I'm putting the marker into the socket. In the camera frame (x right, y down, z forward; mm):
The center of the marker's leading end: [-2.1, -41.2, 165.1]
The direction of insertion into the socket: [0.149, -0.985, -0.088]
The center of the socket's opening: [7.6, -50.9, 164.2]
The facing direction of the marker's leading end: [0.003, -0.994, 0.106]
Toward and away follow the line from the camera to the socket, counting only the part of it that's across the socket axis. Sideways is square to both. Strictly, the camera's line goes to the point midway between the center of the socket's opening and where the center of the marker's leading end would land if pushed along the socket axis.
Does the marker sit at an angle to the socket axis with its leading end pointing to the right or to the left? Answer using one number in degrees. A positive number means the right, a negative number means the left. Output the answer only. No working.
-8

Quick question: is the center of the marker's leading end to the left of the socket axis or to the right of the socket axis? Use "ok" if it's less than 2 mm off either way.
Left

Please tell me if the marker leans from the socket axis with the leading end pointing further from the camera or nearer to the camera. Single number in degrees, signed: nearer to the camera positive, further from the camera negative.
-11
